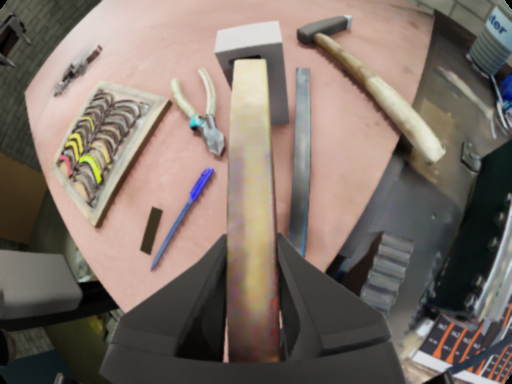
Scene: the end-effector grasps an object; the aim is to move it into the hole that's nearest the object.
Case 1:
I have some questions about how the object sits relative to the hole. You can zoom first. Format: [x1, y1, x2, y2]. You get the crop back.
[100, 30, 390, 320]
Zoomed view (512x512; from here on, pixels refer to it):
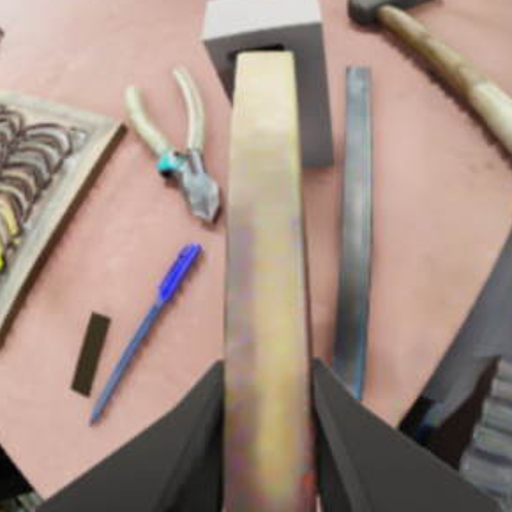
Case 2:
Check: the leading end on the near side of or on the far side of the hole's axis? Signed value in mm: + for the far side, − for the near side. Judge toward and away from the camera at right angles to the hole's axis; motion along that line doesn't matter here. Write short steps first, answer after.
Leading end at (266, 82), hole at (262, 77)
Gap along the axis ≈ 7.7 mm
Pushed straight in, it lands at (266, 71)
Its miss has a component of 5.5 px to the near side
Scale that way ≈ 1.36 px/mm
Offset = 5.5 / 1.36 = 4.0 mm
Answer: -4.0
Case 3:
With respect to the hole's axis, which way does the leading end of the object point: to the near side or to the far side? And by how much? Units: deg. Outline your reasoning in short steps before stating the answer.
Leading end at (266, 82)
50 mm back along its center line: (267, 160)
If it were straight, that would be at (268, 168)
The difference has a component of 7.1 px to the near side
At about 1.26 px/mm, that's 7.1 / 1.26 = 5.6 mm
Its rear end leans asin(5.6 / 50) = 6° that way, so its leading end points to the far side
Answer: Far side, 6 degrees
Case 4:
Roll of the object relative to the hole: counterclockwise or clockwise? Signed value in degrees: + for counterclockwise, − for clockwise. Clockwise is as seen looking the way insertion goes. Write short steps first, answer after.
Across its leading end, its midline runs from (240, 83) to (292, 82)
Matched to the hole, that would run from (241, 86) to (291, 79)
So it's rolled about 10° clockwise
Answer: -10
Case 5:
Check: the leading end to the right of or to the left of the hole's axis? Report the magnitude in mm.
Right, 1.8 mm
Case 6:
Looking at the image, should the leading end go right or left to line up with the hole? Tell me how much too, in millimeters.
Left, 1.8 mm
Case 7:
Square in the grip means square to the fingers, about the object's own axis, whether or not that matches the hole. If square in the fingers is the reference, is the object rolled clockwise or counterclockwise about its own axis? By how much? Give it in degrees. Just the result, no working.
0 degrees
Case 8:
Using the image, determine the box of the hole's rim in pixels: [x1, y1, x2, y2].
[225, 43, 295, 106]
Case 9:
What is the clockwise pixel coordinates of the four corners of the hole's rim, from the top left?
(225, 53), (283, 43), (295, 99), (246, 106)
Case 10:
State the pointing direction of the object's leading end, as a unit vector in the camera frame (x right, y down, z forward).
[-0.02, -0.94, 0.34]
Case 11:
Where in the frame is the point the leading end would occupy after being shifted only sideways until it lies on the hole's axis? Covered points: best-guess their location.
(262, 88)
